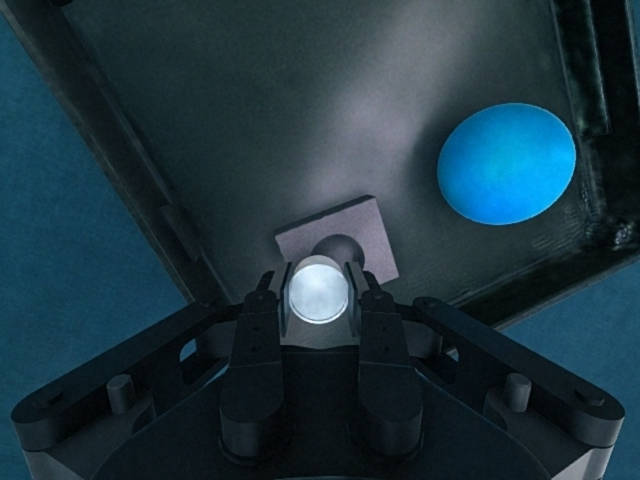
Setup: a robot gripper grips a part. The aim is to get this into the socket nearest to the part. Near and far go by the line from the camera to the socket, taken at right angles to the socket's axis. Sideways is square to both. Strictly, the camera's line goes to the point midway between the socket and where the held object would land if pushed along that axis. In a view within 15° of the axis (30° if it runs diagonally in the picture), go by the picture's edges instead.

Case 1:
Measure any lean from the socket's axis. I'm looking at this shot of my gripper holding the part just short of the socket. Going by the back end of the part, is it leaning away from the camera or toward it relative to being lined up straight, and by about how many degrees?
Toward the camera, 6°
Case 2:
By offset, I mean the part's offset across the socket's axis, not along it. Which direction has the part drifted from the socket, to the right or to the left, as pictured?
It has drifted to the left.
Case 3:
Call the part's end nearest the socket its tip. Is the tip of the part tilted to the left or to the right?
The tip is tilted to the right.
